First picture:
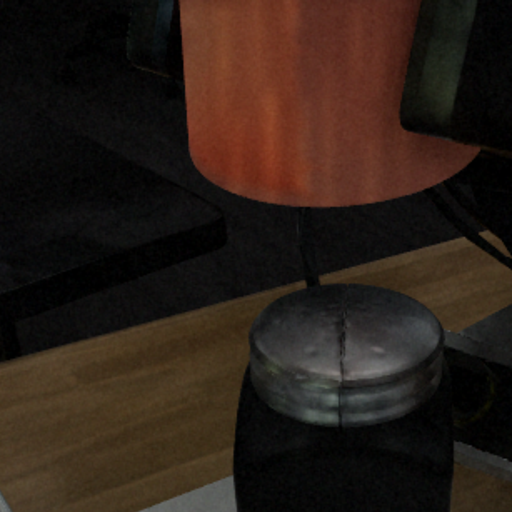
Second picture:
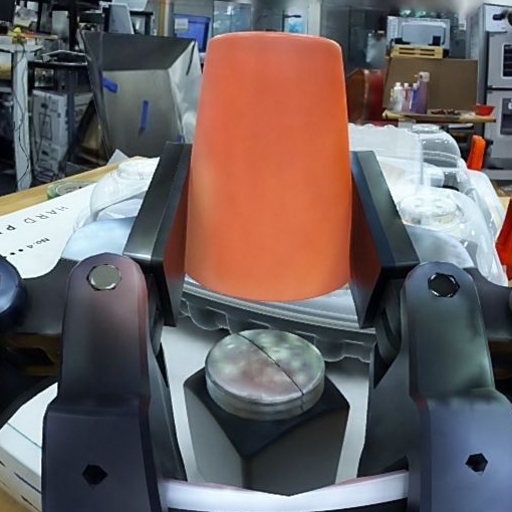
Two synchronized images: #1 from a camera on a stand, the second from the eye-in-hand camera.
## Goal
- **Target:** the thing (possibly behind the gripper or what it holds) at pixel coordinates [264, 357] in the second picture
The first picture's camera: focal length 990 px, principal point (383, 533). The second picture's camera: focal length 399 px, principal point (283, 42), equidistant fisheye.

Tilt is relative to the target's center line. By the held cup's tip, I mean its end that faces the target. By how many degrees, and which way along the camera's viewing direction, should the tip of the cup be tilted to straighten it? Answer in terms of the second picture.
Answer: 6° away from the camera
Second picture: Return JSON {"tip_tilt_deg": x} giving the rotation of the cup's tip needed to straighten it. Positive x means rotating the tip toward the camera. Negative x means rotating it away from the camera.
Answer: {"tip_tilt_deg": -6}
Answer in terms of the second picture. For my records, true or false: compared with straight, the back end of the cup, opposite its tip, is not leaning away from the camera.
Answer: False
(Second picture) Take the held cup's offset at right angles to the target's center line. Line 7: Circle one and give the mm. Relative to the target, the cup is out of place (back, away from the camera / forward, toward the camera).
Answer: Back, away from the camera, 3.9 mm
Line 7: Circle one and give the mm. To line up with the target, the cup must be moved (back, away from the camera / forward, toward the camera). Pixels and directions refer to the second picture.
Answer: Forward, toward the camera, 3.9 mm
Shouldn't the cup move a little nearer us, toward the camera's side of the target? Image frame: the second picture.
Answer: Yes
